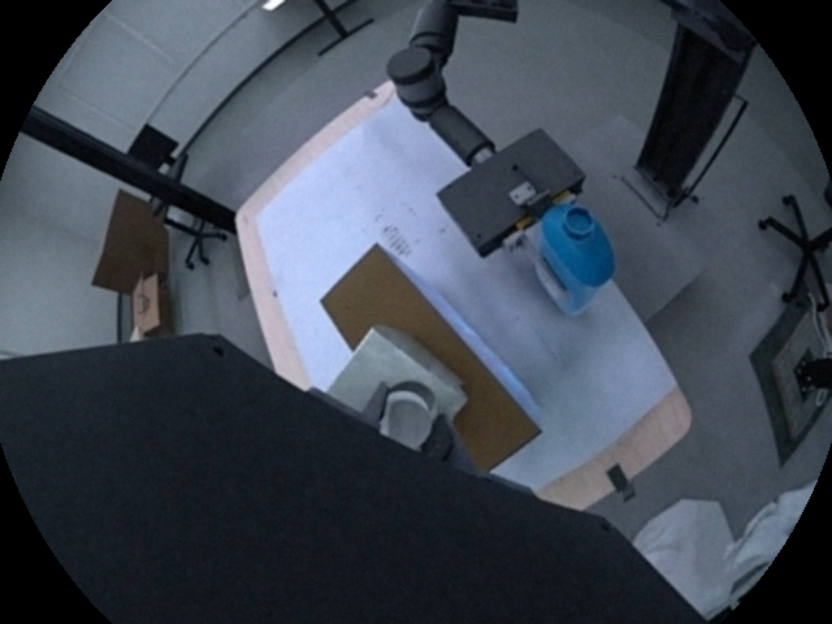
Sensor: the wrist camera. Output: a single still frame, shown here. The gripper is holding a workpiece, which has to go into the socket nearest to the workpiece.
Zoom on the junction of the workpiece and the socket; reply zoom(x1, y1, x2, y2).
zoom(360, 360, 490, 490)
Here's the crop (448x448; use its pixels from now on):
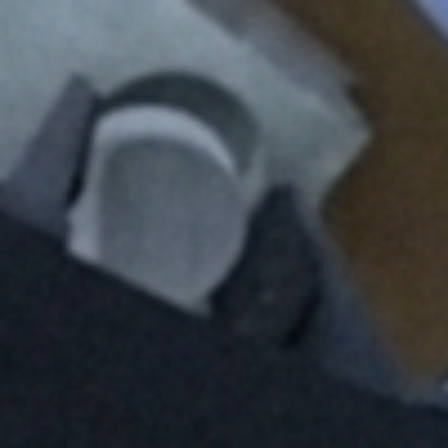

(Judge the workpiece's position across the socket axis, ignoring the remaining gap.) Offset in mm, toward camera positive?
-2.9 mm

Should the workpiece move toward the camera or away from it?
toward

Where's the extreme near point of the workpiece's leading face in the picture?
(145, 107)

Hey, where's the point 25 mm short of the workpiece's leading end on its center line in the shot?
(146, 247)

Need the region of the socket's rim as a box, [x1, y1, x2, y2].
[77, 71, 265, 245]

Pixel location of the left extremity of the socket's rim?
(77, 162)

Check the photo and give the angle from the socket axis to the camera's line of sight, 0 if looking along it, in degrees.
19°

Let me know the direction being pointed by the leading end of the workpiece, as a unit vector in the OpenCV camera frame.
[-0.03, -0.02, 1.00]

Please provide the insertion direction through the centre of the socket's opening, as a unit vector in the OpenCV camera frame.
[-0.04, -0.02, 1.00]

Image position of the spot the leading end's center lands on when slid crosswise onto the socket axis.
(172, 175)
